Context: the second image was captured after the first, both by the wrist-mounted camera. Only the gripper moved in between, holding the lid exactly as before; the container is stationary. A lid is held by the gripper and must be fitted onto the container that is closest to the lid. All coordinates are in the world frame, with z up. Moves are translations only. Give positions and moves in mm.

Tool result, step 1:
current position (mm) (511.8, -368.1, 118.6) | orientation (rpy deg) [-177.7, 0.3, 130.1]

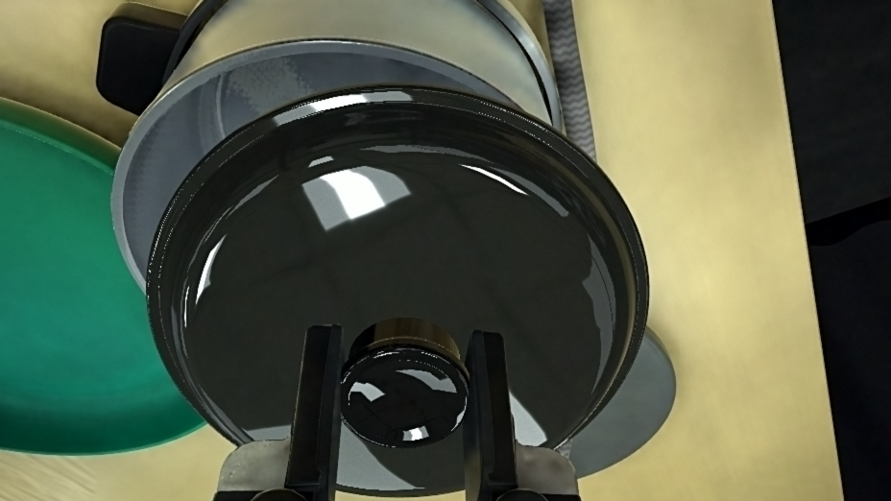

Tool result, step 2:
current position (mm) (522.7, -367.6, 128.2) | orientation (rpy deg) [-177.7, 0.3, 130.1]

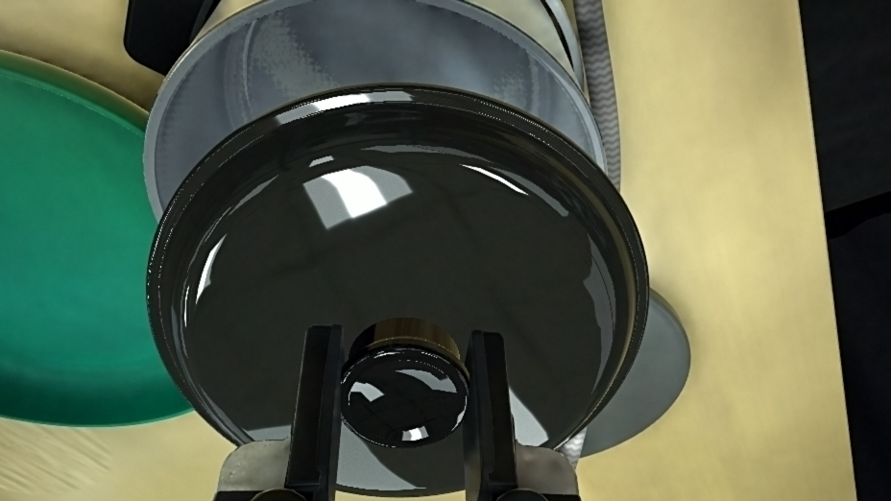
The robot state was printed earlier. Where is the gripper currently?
(522.7, -367.6, 128.2)
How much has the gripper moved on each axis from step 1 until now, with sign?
(10.9, 0.5, 9.6)
